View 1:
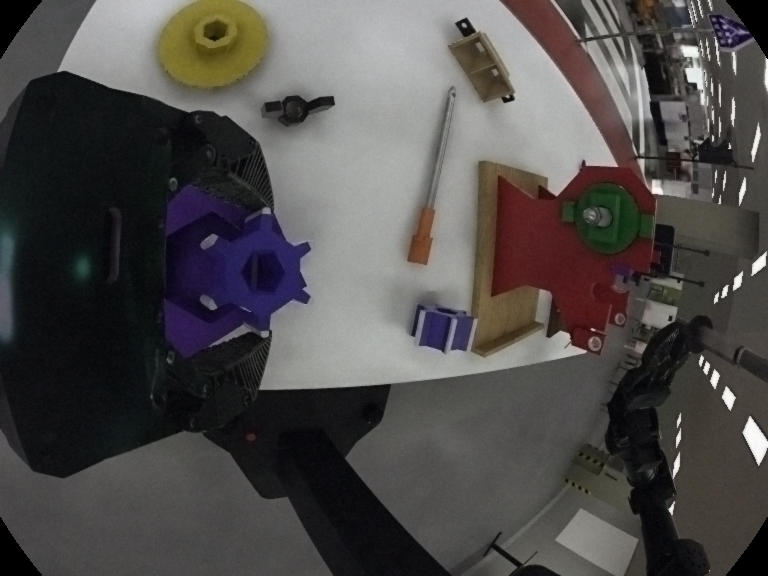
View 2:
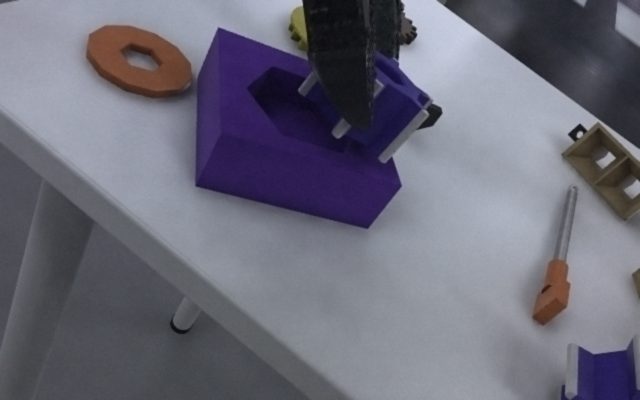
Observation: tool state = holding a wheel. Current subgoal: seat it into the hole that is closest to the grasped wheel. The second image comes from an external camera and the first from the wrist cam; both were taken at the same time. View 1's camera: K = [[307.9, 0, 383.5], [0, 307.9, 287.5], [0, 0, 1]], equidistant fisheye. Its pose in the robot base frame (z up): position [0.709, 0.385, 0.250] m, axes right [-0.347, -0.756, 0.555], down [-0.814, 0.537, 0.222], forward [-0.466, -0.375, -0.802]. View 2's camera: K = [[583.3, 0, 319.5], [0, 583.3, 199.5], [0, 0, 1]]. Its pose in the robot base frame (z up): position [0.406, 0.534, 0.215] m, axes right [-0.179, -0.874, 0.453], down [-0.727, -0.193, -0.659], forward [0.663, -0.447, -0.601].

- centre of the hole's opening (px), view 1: (210, 269)
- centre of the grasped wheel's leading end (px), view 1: (246, 272)
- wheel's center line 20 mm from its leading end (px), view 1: (255, 272)
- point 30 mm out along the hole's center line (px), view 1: (211, 277)
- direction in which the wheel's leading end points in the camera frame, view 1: [-0.66, -0.05, 0.75]
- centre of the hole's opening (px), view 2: (306, 107)
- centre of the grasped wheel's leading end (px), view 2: (347, 119)
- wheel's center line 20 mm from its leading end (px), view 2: (369, 93)
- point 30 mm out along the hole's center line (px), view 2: (329, 67)
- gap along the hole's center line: 9.4 mm
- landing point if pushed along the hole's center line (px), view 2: (340, 130)
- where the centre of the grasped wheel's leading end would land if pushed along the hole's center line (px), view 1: (244, 269)
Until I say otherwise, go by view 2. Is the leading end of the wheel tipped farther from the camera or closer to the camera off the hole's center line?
closer
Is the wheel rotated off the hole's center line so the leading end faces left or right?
left
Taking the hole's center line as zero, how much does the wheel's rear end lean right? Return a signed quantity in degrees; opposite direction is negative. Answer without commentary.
+7
